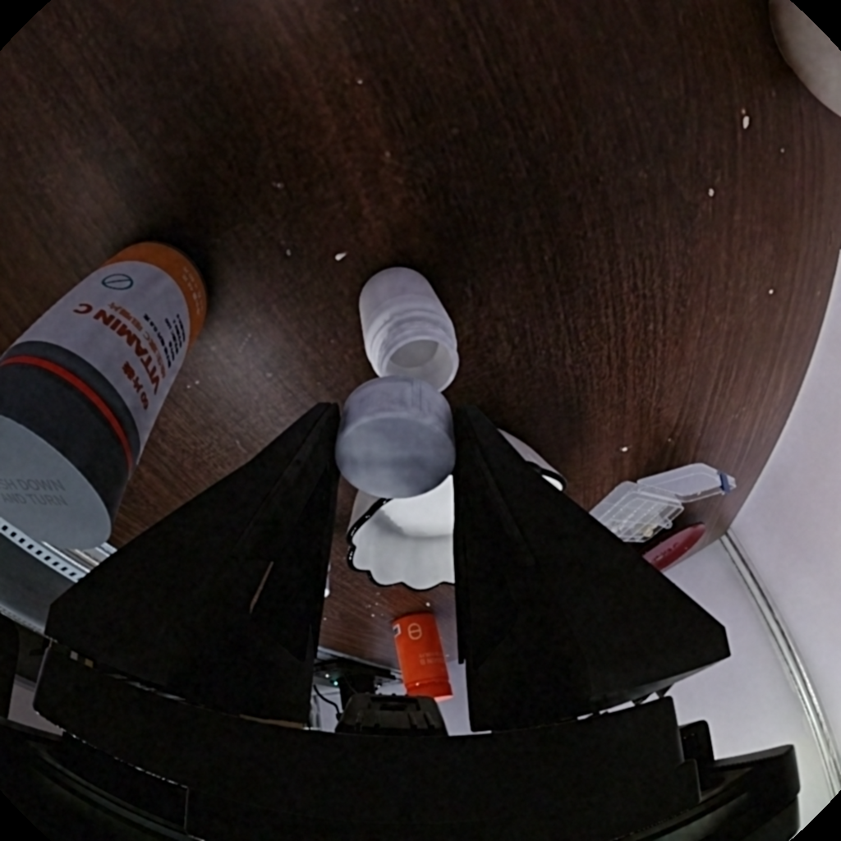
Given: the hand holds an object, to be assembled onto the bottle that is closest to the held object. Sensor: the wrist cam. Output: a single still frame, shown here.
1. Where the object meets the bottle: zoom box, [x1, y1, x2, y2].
[280, 270, 530, 520]
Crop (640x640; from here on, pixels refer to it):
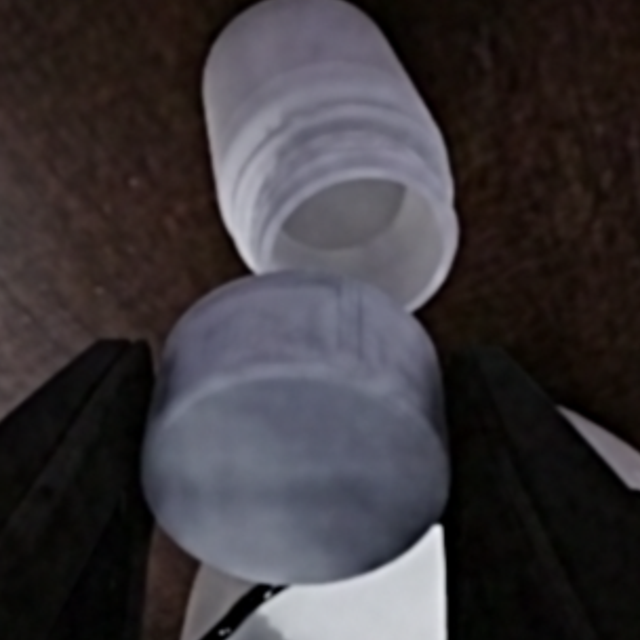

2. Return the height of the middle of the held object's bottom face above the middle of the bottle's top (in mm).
24.4 mm

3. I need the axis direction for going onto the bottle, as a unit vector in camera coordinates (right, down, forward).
[-0.19, -0.66, 0.73]

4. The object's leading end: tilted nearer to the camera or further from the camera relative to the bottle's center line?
further

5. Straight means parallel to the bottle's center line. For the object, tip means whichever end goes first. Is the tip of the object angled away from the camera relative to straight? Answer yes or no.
yes

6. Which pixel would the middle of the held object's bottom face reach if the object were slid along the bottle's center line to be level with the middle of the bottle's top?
[270, 257]

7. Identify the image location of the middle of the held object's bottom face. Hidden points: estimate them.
[299, 388]

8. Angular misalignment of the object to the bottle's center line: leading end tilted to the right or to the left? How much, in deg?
right, 9.4 deg

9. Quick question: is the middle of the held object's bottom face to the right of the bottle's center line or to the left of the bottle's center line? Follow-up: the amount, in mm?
left, 10.7 mm

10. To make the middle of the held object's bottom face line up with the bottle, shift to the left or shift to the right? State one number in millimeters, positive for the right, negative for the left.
10.7

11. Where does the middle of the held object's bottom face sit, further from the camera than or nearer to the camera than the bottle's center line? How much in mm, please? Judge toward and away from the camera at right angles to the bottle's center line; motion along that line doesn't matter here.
nearer, 3.4 mm

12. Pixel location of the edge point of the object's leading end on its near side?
[263, 270]

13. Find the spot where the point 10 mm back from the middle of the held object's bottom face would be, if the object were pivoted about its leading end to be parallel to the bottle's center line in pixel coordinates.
[315, 457]

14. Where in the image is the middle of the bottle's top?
[359, 255]
